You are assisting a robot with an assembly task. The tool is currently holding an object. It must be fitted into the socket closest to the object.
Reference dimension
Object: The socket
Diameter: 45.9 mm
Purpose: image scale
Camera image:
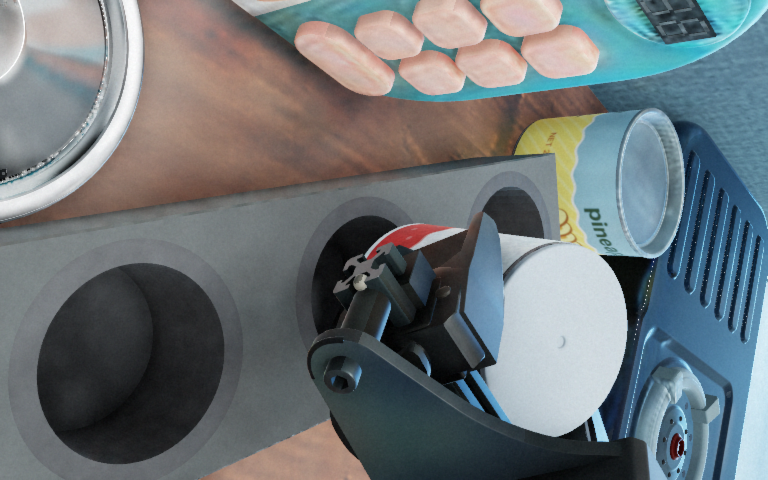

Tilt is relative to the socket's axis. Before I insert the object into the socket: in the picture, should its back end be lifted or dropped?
Lifted
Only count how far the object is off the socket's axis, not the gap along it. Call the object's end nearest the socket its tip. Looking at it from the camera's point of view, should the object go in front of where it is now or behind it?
front
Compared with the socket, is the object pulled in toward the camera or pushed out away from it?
Pushed out
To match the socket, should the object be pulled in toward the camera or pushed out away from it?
Pulled in
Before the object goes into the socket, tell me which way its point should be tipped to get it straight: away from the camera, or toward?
Toward
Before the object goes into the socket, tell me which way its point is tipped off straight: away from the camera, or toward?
Away
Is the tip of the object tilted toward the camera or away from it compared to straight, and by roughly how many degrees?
Away from the camera, 14°
